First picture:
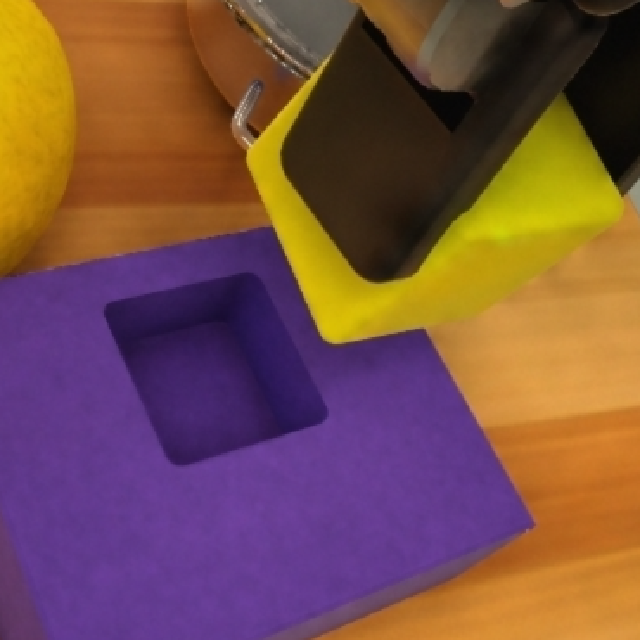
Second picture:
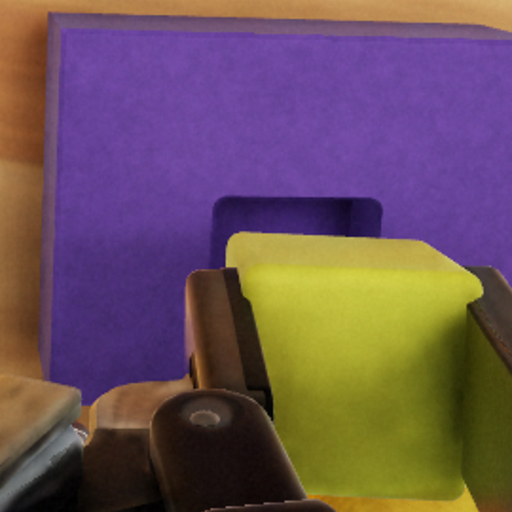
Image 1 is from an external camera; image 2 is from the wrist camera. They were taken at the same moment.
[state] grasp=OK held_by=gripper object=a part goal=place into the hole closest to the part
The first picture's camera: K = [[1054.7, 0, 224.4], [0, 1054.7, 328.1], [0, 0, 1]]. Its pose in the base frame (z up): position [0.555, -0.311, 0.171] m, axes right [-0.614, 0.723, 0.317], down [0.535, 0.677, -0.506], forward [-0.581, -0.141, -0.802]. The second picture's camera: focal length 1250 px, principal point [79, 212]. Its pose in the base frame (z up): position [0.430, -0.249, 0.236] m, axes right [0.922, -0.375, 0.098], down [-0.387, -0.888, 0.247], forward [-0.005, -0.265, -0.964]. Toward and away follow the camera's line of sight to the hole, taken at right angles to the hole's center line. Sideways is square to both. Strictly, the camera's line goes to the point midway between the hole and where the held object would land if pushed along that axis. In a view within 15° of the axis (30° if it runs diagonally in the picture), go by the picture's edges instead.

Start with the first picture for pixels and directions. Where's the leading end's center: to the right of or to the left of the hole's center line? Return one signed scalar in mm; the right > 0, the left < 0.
+7.1
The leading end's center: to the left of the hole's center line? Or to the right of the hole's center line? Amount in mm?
Right, 7.1 mm
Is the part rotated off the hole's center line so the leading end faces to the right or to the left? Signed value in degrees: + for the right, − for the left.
-9.6
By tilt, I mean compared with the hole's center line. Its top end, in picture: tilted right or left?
right
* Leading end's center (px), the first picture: [359, 240]
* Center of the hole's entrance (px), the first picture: [217, 362]
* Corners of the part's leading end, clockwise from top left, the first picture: [236, 155], [392, 146], [475, 320], [320, 351]
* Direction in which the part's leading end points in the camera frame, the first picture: [-0.47, 0.44, 0.77]
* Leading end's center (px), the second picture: [320, 332]
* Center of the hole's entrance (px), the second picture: [292, 280]
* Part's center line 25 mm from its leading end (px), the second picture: [352, 378]
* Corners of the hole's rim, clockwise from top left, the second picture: [213, 195], [383, 198], [367, 360], [202, 361]
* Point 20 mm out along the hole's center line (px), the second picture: [325, 317]
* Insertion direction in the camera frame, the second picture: [-0.10, -0.25, 0.96]
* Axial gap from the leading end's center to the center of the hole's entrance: 38.8 mm
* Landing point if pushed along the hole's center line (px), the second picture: [258, 257]
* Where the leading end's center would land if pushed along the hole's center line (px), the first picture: [261, 374]
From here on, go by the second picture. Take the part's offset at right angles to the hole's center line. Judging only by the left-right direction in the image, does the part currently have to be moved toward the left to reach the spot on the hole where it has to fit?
No
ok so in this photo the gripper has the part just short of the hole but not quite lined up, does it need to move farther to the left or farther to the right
farther to the right
